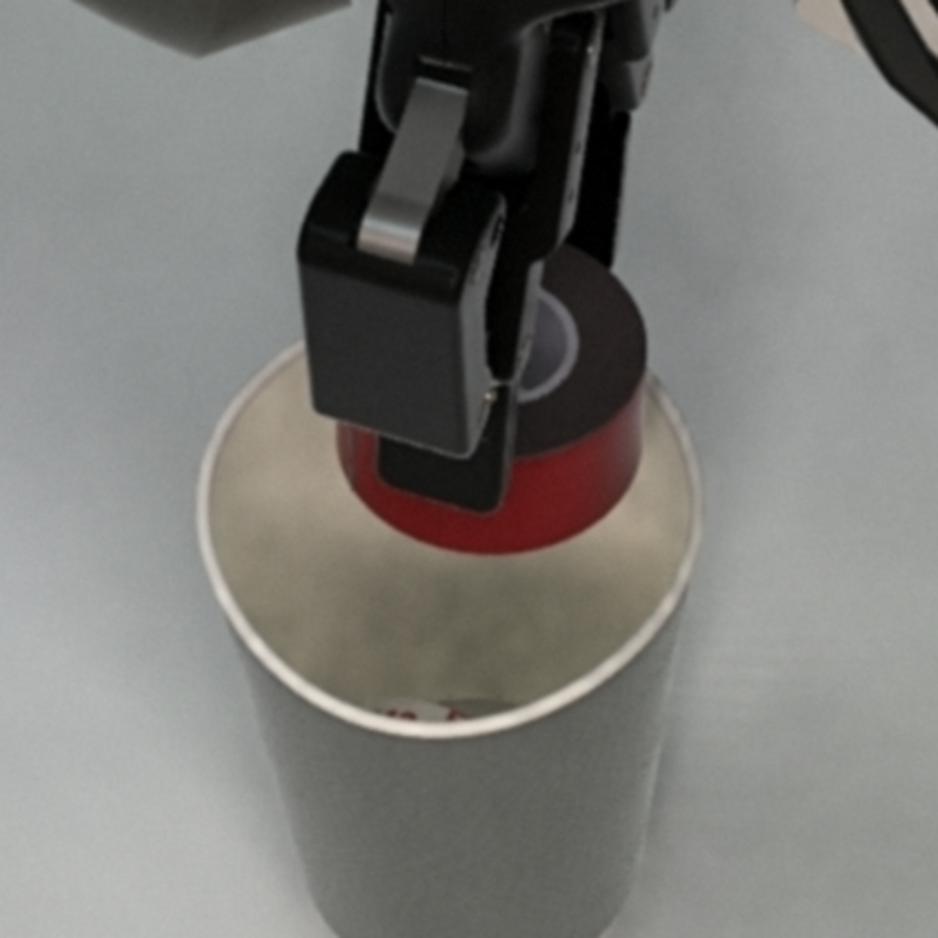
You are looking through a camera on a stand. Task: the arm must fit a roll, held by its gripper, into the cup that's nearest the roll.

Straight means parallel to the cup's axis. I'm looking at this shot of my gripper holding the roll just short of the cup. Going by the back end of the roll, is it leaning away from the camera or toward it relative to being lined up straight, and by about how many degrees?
Away from the camera, 10°
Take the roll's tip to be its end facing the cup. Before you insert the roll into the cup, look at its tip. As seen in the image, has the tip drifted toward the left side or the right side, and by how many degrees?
The left side, 3 degrees
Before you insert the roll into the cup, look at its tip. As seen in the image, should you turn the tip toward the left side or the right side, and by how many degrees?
The right side, 3 degrees
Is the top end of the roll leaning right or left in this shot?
Right.
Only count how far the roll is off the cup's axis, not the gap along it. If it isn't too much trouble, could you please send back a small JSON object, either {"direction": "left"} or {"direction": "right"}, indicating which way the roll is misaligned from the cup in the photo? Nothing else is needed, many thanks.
{"direction": "right"}
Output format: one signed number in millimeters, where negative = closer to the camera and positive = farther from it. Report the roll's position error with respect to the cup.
8.3
